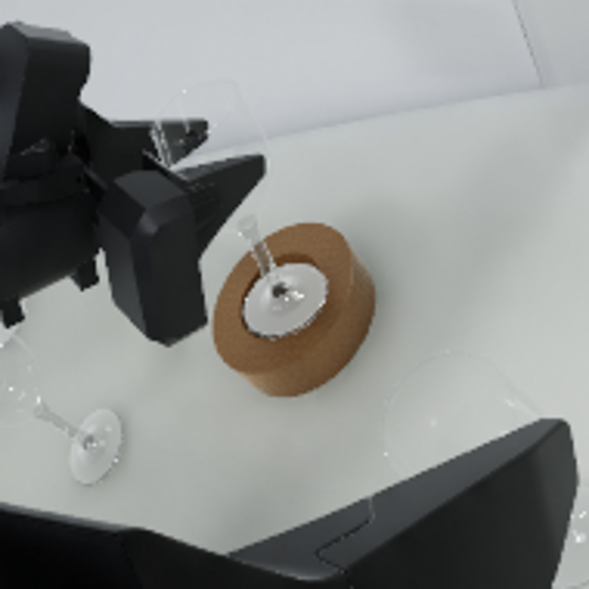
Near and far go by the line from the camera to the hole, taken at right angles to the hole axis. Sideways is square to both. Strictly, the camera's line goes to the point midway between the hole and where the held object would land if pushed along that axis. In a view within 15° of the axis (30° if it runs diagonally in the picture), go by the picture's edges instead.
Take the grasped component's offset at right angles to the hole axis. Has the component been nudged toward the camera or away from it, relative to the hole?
Toward it
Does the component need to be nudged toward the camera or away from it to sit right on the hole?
Away from it
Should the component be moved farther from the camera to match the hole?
Yes
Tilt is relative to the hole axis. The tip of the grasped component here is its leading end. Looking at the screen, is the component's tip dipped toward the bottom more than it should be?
Yes
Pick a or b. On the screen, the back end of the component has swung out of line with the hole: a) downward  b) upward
b
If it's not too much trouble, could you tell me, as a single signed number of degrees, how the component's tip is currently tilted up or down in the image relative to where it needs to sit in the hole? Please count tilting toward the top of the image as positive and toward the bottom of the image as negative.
-11°
